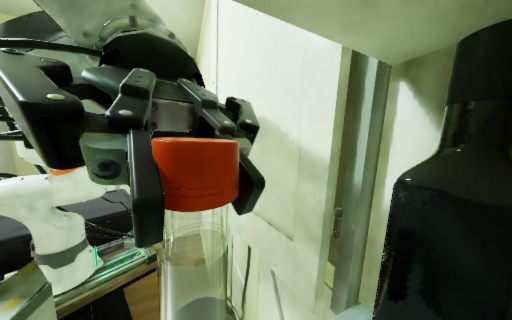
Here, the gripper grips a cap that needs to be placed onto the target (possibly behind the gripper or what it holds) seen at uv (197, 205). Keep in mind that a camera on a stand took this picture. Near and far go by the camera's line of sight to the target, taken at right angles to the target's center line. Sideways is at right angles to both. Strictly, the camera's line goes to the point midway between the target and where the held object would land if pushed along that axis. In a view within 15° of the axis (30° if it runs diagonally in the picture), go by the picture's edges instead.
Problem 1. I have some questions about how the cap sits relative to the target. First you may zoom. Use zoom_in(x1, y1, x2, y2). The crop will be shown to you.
zoom_in(70, 130, 230, 290)
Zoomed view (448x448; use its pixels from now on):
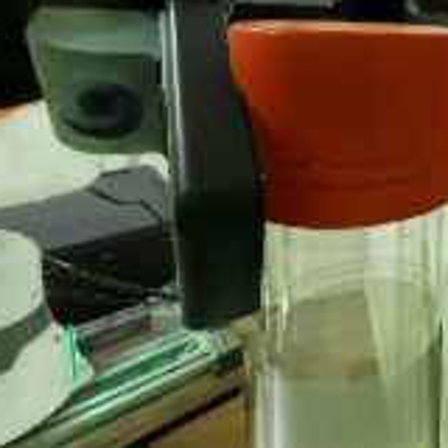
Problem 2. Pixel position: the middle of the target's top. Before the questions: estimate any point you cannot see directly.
(358, 210)
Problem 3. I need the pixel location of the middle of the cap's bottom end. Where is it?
(363, 179)
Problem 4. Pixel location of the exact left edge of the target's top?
(263, 219)
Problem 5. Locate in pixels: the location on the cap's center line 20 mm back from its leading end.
(362, 44)
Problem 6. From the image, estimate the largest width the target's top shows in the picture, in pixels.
180 px
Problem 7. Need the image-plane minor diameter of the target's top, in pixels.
69 px
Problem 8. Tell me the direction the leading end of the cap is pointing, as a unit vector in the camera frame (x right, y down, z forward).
[-0.05, 0.99, 0.16]
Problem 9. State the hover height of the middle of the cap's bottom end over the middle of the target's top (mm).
6.4 mm
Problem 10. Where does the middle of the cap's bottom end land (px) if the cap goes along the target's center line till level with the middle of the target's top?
(364, 220)
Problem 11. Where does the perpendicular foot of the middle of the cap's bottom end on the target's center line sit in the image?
(357, 170)
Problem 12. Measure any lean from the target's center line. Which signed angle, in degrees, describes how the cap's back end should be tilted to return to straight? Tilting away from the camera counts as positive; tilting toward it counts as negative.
+1.6°
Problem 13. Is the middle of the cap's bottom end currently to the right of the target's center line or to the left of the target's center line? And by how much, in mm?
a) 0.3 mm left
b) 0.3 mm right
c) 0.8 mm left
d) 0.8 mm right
d
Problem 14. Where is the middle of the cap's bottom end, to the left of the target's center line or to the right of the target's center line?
Right
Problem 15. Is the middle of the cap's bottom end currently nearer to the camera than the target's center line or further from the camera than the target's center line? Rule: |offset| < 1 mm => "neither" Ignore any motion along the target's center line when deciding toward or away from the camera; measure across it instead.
Nearer
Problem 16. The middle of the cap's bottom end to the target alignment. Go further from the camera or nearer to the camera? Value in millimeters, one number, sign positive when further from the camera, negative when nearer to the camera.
4.1
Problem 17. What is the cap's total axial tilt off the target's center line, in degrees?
1.6 deg
